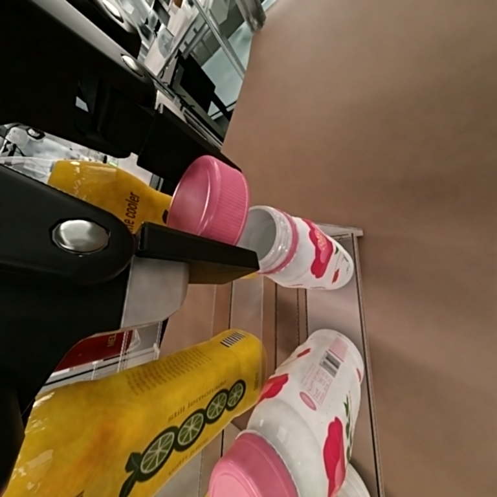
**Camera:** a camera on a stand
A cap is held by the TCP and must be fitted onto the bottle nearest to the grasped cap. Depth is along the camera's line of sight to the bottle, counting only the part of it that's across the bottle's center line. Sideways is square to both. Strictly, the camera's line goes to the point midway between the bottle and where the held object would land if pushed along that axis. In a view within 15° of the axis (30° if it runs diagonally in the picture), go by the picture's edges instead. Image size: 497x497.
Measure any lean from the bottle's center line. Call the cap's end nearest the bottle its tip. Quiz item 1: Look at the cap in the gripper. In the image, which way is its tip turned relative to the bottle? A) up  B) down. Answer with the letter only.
A
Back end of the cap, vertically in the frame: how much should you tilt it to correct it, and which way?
2°, up
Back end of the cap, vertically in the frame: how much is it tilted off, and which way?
2°, down
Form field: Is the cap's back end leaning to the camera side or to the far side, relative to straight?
The back end leans 5° to the far side.
